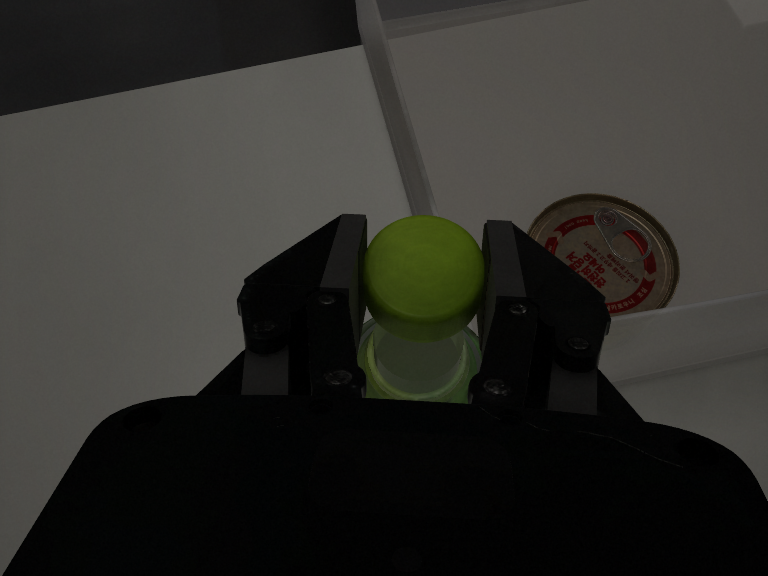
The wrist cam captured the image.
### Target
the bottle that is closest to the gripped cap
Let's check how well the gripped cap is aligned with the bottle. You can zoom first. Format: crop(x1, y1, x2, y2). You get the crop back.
crop(330, 190, 550, 410)
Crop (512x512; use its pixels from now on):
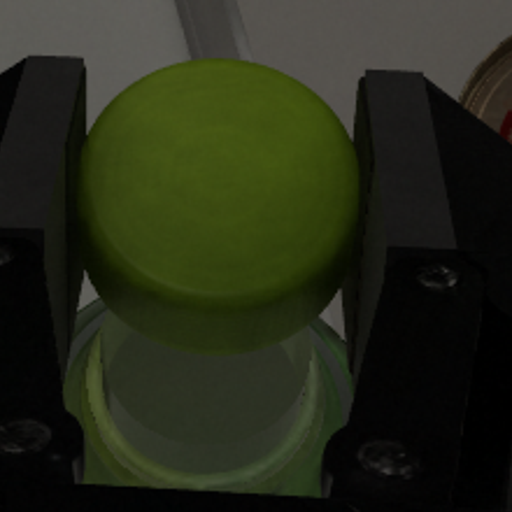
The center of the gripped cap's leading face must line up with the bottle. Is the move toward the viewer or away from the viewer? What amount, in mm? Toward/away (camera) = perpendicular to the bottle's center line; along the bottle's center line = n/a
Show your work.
Leading end at (215, 227), bottle at (205, 344)
Gap along the axis ≈ 25.0 mm
Pushed straight on, it lands at (208, 318)
Its miss has a component of 26.7 px away from the viewer
Scale that way ≈ 7.57 px/mm
Offset = 26.7 / 7.57 = 3.5 mm
Answer: 3.5 mm toward
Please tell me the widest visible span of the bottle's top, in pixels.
212
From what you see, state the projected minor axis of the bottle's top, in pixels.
196
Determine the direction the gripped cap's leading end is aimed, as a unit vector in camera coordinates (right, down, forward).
[0.03, 0.43, 0.90]
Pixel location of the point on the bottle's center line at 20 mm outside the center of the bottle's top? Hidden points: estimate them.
(211, 275)
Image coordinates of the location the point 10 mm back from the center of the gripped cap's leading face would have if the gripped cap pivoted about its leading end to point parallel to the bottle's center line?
(219, 183)
